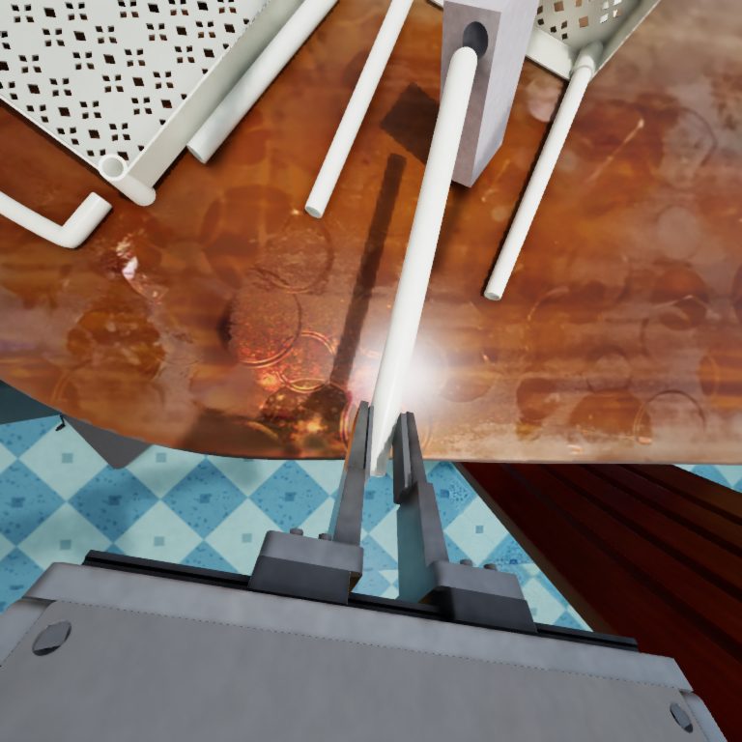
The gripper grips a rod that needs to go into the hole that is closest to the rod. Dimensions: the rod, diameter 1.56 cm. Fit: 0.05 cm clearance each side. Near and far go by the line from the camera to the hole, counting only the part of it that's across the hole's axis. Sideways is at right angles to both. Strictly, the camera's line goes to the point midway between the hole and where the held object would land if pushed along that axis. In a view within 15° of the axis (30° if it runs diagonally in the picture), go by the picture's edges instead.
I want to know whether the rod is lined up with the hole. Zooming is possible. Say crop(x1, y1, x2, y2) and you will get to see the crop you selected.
crop(350, 0, 530, 180)
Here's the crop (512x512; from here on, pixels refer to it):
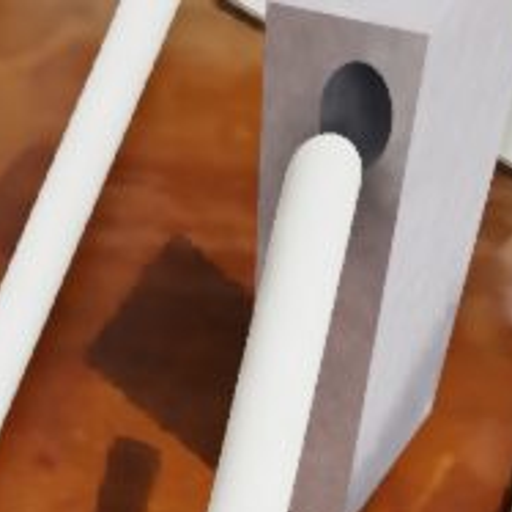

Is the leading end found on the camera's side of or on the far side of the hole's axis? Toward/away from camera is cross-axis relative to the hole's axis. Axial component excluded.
far side

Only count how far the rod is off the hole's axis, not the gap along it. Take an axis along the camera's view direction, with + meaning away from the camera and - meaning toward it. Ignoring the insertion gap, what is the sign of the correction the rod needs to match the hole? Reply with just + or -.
-

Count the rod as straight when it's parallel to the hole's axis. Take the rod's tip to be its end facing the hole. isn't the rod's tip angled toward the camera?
no

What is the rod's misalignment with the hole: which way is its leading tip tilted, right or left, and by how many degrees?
Left, 20 degrees
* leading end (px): (322, 179)
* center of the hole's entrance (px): (354, 119)
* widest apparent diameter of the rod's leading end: 93 px
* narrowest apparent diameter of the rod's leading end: 74 px
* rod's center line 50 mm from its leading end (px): (274, 392)
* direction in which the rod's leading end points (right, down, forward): [0.23, -0.97, 0.09]
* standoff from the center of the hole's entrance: 9.3 mm
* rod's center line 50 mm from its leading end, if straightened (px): (187, 361)
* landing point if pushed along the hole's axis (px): (347, 146)
